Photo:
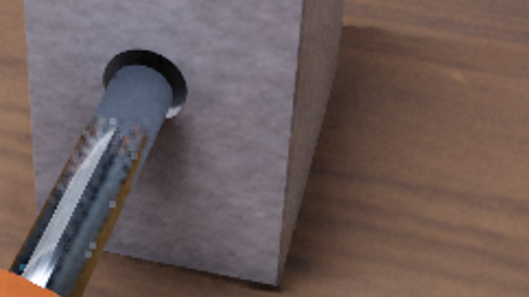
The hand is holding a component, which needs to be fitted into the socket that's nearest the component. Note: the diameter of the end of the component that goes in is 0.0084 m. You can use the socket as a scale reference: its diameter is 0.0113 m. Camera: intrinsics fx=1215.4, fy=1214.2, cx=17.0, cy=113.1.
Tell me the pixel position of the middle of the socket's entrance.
[144, 86]
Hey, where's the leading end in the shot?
[142, 90]
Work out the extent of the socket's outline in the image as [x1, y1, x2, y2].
[103, 49, 187, 121]
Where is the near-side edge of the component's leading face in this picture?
[152, 67]
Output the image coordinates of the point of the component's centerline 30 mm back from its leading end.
[64, 244]
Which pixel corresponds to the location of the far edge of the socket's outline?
[130, 116]
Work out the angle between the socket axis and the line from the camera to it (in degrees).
37.3°
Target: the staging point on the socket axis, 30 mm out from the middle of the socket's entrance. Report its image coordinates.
[75, 231]
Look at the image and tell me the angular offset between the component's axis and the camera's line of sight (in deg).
40.2°
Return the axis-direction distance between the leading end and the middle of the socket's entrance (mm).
1.6 mm
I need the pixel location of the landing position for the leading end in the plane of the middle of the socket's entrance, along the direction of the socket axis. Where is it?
[145, 83]
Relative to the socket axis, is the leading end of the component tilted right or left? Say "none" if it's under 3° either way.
none
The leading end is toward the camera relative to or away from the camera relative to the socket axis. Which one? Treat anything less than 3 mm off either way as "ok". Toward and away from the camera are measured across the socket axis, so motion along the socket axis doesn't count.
ok
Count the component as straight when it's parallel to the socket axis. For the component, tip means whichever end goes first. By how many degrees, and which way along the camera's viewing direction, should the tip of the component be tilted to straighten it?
2.7° away from the camera
